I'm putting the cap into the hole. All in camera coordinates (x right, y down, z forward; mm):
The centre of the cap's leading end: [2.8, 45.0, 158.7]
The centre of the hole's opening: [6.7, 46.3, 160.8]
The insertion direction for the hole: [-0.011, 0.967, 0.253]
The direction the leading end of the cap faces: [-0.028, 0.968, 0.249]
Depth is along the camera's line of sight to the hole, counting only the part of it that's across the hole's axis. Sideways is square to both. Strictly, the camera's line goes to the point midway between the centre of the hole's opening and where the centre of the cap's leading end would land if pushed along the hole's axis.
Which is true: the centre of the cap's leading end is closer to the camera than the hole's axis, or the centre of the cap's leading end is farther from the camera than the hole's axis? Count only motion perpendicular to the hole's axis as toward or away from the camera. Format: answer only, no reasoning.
Closer
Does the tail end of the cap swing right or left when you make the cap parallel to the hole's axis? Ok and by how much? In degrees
1° left
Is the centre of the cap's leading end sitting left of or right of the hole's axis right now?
Left
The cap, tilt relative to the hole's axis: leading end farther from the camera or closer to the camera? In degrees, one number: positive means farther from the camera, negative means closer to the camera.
0
